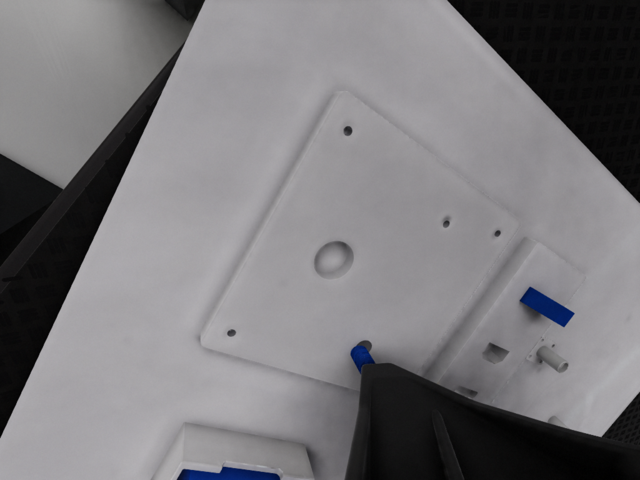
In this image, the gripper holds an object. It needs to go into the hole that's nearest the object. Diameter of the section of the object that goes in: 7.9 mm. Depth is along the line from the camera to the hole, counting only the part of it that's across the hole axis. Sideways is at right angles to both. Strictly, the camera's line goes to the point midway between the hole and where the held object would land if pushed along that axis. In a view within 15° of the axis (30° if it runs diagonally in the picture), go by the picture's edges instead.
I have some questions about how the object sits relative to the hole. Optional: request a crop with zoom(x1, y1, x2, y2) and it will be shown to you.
zoom(310, 300, 410, 400)
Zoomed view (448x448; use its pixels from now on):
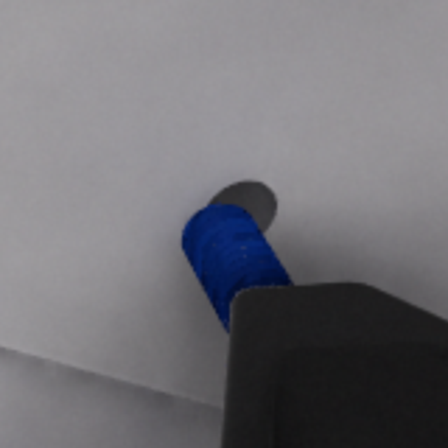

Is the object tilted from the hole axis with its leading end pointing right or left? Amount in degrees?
right, 1°

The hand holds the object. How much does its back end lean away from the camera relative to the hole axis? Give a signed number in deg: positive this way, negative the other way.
-8

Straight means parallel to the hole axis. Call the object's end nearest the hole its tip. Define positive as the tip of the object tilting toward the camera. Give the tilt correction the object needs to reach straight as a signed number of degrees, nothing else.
8

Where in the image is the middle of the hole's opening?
(240, 216)

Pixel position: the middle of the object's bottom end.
(218, 234)

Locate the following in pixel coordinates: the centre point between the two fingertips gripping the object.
(314, 352)

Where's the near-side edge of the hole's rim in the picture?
(223, 190)

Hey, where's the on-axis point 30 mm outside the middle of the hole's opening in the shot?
(379, 431)

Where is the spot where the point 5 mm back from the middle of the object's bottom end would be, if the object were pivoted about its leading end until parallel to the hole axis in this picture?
(237, 266)

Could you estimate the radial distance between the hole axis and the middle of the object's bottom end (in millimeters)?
3.2 mm
